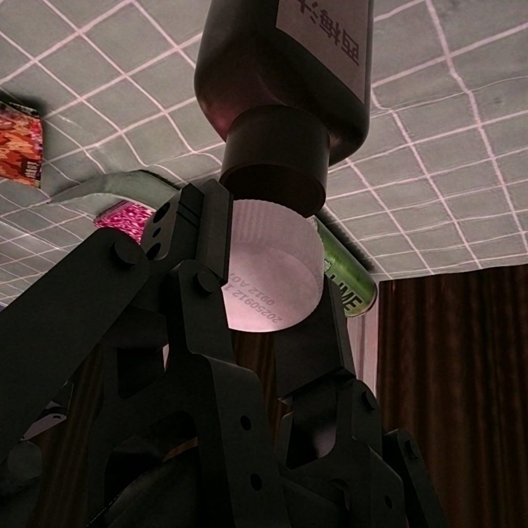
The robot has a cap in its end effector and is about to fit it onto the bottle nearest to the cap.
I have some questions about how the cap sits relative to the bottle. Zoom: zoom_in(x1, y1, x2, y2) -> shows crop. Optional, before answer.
zoom_in(150, 80, 370, 300)
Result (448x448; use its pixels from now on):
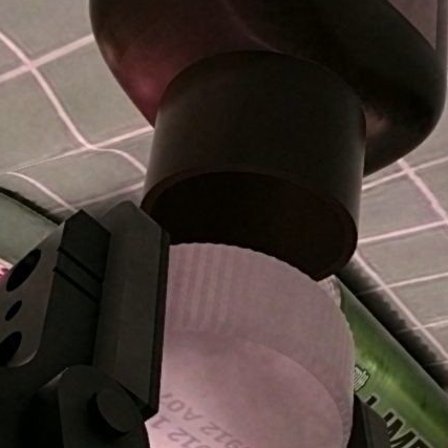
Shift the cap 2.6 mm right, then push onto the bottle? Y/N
No. Tilt the cap's back end 17 degrees farther from the camera, pivoting on its leading end. Then make that move, and push it straight on.
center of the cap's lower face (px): [213, 350]
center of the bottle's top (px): [247, 233]
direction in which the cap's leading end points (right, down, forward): [0.09, -0.73, 0.68]
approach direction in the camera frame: [0.12, -0.89, 0.43]
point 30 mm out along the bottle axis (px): [223, 407]
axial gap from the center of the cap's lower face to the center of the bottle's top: 21.0 mm
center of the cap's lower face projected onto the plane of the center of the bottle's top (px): [230, 231]
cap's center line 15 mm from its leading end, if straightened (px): [199, 443]
